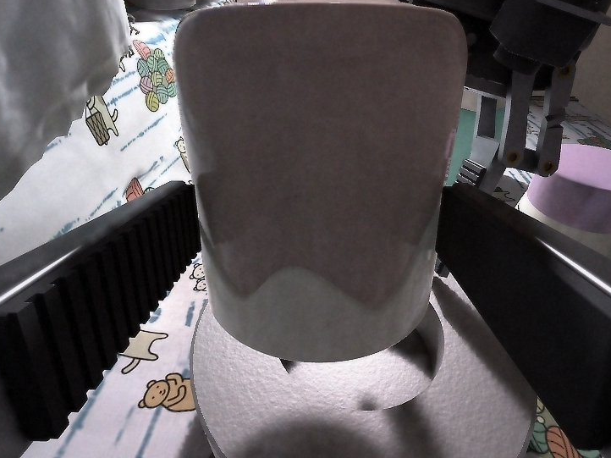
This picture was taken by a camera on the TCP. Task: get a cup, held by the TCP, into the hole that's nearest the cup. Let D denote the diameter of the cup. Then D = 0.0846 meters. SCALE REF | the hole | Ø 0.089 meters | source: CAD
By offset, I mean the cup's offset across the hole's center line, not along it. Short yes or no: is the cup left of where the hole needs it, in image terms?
Yes
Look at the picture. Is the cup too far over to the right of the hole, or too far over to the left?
left
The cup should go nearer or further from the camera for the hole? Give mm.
Further, 20.6 mm.
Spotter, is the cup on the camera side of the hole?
Yes
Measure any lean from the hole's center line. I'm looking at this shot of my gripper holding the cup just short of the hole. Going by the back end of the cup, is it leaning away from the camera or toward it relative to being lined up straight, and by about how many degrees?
Away from the camera, 11°
